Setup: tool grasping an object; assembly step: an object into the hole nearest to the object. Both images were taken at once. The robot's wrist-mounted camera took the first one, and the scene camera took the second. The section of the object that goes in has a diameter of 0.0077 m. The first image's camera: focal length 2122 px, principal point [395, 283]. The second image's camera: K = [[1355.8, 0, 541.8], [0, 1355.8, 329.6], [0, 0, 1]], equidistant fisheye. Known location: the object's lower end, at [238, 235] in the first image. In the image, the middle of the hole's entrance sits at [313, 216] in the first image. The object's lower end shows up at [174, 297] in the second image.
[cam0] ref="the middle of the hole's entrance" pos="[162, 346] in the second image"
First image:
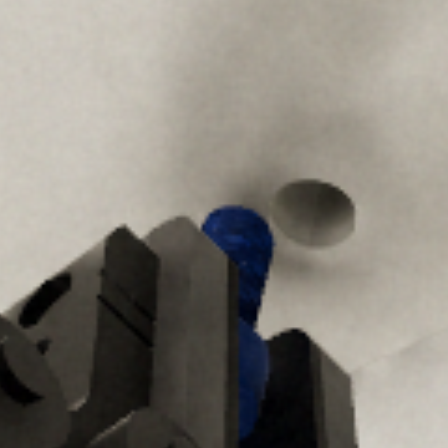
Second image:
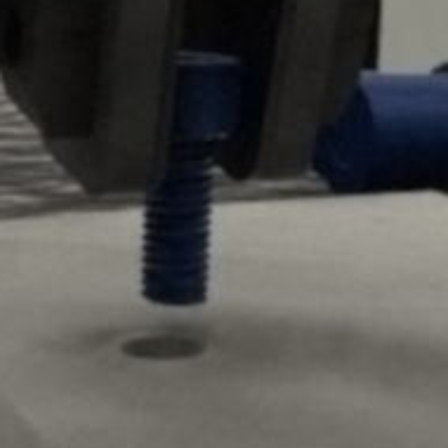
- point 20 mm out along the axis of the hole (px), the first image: [284, 344]
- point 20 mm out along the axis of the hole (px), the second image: [163, 158]
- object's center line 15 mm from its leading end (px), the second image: [179, 163]
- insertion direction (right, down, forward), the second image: [-0.07, 0.96, 0.26]
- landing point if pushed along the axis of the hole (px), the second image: [174, 328]
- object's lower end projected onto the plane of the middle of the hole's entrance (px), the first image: [243, 214]
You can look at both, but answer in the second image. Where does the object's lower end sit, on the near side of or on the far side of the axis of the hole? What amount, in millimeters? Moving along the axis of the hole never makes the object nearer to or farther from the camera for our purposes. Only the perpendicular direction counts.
7.3 mm to the far side
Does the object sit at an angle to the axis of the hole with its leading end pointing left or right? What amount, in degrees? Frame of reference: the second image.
1° left
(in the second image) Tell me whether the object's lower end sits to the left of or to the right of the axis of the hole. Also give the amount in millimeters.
1.3 mm right
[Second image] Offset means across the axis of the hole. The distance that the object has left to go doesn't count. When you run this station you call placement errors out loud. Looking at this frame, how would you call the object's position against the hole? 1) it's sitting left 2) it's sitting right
2
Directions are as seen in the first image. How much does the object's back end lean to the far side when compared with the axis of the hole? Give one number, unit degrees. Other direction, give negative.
-2
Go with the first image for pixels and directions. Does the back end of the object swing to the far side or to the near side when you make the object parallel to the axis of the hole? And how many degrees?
2° to the far side
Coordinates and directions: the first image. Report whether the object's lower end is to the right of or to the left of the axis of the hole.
left
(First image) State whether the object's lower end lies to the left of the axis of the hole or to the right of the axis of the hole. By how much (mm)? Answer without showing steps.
7.1 mm left
